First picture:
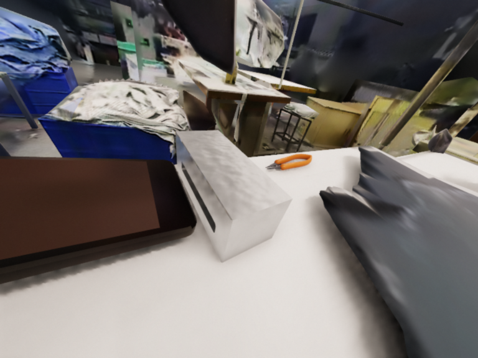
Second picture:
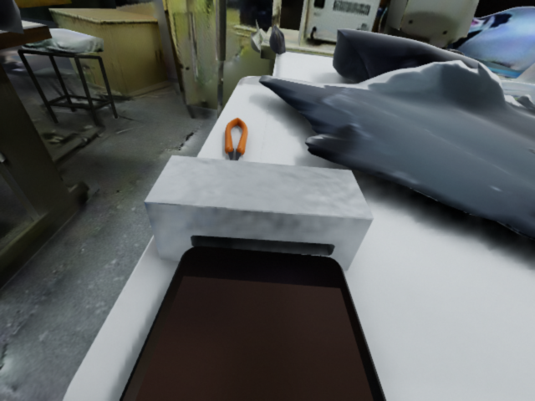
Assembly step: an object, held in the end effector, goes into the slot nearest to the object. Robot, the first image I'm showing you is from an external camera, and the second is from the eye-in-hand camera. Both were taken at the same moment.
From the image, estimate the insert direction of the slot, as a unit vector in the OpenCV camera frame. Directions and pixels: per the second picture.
[0.00, -0.64, 0.77]
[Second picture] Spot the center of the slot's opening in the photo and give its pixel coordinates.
(263, 245)
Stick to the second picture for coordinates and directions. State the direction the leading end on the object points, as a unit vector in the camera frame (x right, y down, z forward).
[0.01, -0.51, 0.86]
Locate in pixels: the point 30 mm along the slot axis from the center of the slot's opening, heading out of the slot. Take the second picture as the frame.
(262, 294)
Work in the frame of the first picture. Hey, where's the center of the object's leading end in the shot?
(182, 190)
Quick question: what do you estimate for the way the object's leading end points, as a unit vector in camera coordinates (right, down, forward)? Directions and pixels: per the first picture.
[0.82, -0.04, 0.58]
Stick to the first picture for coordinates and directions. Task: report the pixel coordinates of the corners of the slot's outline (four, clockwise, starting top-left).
(181, 160), (216, 224), (214, 234), (181, 169)
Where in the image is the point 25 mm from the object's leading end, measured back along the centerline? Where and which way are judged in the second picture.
(261, 294)
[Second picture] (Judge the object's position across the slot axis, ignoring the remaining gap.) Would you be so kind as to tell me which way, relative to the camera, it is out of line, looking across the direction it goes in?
Toward the camera
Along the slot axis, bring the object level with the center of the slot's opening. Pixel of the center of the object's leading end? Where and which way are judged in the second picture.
(263, 241)
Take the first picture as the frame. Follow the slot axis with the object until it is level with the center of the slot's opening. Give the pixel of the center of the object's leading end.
(195, 187)
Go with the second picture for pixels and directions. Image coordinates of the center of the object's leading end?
(263, 255)
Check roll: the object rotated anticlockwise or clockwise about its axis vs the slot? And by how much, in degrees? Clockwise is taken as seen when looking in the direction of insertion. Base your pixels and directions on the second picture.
0 deg
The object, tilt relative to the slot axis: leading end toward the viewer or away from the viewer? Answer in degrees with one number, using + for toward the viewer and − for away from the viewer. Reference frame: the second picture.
-9
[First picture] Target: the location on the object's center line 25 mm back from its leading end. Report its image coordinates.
(146, 193)
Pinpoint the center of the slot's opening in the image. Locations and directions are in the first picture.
(195, 191)
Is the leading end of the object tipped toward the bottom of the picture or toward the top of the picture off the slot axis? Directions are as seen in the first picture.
down
